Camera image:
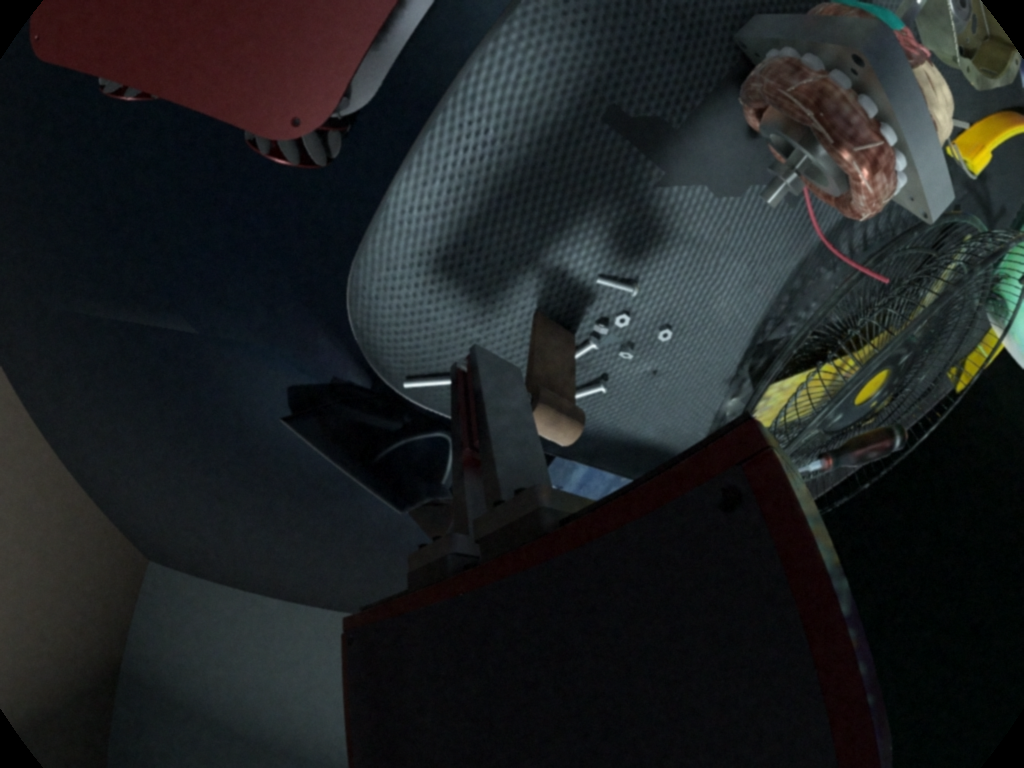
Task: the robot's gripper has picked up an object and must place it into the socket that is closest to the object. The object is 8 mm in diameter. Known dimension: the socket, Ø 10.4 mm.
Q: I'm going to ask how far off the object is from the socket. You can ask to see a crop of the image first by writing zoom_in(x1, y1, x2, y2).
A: zoom_in(480, 330, 580, 430)
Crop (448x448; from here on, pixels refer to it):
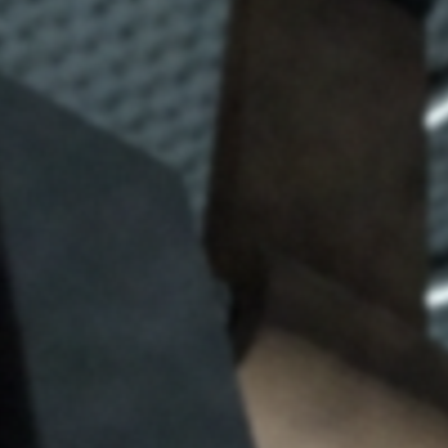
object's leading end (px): (210, 323)
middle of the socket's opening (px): (203, 327)
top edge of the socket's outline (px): (228, 278)
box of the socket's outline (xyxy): [169, 278, 238, 377]
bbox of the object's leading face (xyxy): [181, 286, 240, 361]
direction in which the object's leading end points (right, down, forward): [0.73, 0.45, 0.51]
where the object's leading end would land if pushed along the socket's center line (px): (215, 326)

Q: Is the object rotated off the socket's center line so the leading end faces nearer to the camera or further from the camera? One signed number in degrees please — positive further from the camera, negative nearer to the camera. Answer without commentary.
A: 4

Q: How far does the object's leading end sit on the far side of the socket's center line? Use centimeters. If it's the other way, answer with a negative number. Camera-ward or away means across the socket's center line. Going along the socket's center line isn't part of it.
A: -0.19

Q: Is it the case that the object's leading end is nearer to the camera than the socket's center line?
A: yes

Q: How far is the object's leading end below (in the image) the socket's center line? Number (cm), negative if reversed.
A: -0.07
